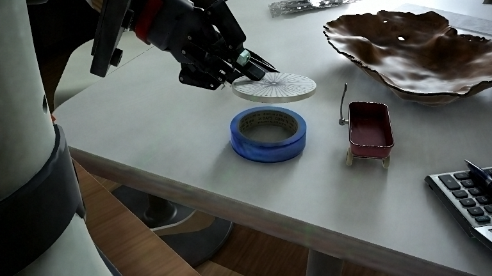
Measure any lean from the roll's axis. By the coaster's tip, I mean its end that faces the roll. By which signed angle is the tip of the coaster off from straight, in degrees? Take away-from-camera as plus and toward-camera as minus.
-10.5°
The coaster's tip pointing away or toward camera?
toward
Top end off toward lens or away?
away
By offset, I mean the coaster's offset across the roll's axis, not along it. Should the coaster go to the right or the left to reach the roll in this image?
The left
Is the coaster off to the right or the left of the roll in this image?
The right
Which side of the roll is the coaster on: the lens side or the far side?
the far side
